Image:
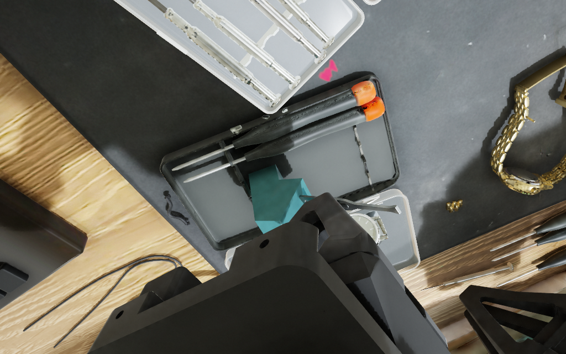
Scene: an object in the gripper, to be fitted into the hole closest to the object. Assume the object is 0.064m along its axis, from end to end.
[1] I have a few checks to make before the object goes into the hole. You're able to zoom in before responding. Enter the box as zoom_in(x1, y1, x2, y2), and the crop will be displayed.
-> zoom_in(260, 150, 360, 250)
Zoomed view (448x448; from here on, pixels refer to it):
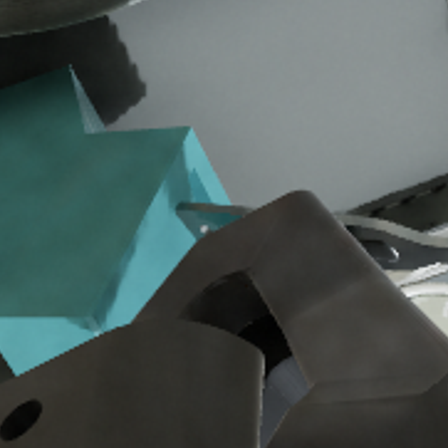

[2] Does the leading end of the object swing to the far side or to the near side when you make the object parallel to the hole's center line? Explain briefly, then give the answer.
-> If it were straight, the object would be seen about 59° from end-on
It's seen about 34° from end-on
Its back end leans 59 - 34 = 25° to the near side, so its leading end points to the far side
So: near side

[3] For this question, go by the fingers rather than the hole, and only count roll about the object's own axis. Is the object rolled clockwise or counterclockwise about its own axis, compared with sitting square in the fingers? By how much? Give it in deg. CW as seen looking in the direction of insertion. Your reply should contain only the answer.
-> 0°

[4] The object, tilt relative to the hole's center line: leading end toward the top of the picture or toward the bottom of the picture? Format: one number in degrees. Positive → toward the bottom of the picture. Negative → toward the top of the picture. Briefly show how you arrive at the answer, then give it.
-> Leading end at [189, 226]
30 mm back along its center line: [359, 242]
If it were straight, that would be at [434, 218]
The difference has a component of 20.6 px toward the bottom of the picture
At about 9.81 px/mm, that's 20.6 / 9.81 = 2.1 mm
Its back end leans asin(2.1 / 30) = 4° that way, so its leading end points toward the top of the picture
So: -4

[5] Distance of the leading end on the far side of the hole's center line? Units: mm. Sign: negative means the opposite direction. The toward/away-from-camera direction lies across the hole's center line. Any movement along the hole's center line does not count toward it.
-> -5.5

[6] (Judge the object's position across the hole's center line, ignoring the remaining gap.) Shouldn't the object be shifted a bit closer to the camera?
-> No

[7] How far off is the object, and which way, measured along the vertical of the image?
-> 2.8 mm toward the bottom

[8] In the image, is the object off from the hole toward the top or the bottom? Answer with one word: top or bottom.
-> bottom
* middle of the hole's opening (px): [203, 201]
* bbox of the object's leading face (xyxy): [169, 201, 210, 251]
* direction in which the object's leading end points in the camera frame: [-0.52, -0.01, 0.85]
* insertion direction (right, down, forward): [-0.83, 0.06, 0.56]
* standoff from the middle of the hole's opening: 1.4 mm
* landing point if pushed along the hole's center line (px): [179, 226]
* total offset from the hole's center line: 6.1 mm
